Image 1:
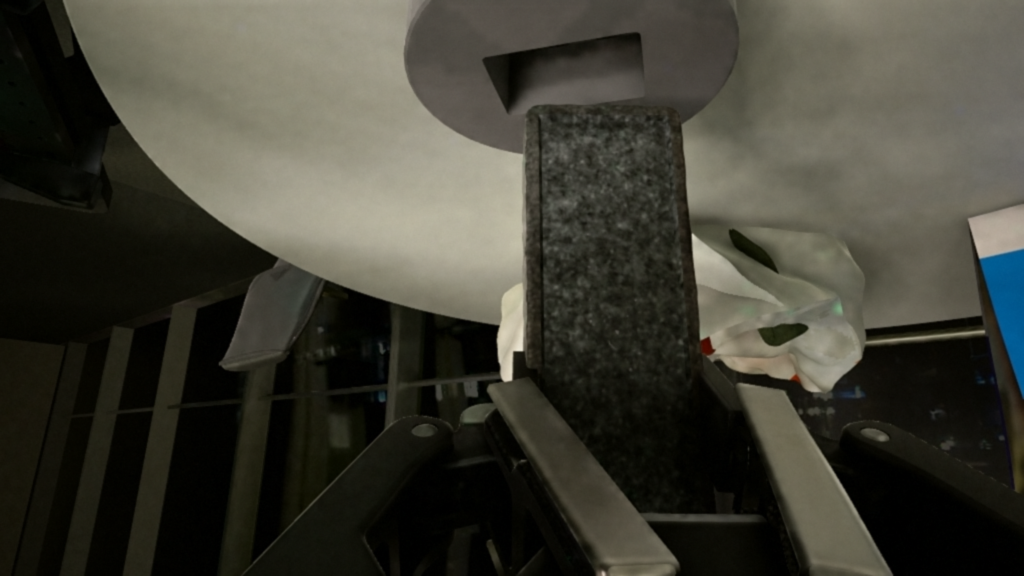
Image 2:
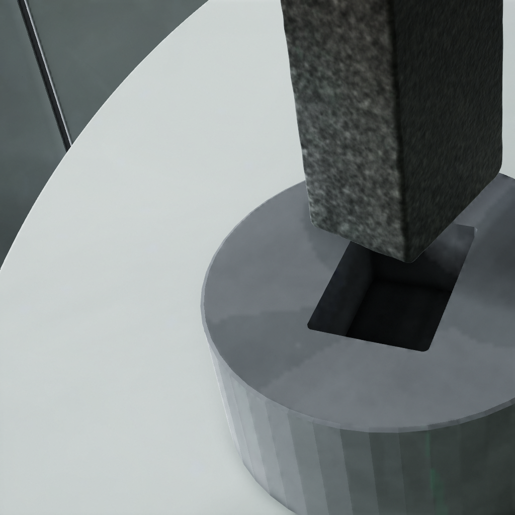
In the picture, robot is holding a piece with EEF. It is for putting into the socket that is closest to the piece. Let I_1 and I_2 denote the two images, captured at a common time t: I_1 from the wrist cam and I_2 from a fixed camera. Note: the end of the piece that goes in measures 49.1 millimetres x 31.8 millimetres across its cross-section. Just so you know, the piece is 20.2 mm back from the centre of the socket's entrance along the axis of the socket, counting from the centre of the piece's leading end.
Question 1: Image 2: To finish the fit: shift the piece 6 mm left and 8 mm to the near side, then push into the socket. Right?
Not yet. Twist the piece 16° counterclockwise, as seen from its rear end. Then make that move, and guide it straight in.
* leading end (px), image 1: (595, 130)
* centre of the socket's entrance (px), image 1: (566, 78)
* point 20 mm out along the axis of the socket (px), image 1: (567, 128)
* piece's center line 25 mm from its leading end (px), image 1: (598, 197)
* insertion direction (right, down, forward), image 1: [0.02, -0.96, 0.28]
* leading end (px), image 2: (408, 202)
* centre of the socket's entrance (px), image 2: (394, 276)
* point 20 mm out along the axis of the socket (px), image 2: (389, 222)
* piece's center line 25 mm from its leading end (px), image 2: (403, 127)
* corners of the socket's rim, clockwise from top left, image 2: (366, 210), (478, 227), (427, 352), (304, 328)
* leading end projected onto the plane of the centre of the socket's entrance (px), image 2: (412, 257)
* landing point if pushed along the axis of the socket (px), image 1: (593, 78)

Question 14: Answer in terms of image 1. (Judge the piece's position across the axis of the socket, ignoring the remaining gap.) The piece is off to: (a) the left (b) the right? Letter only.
b

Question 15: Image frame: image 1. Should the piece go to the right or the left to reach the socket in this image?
The left
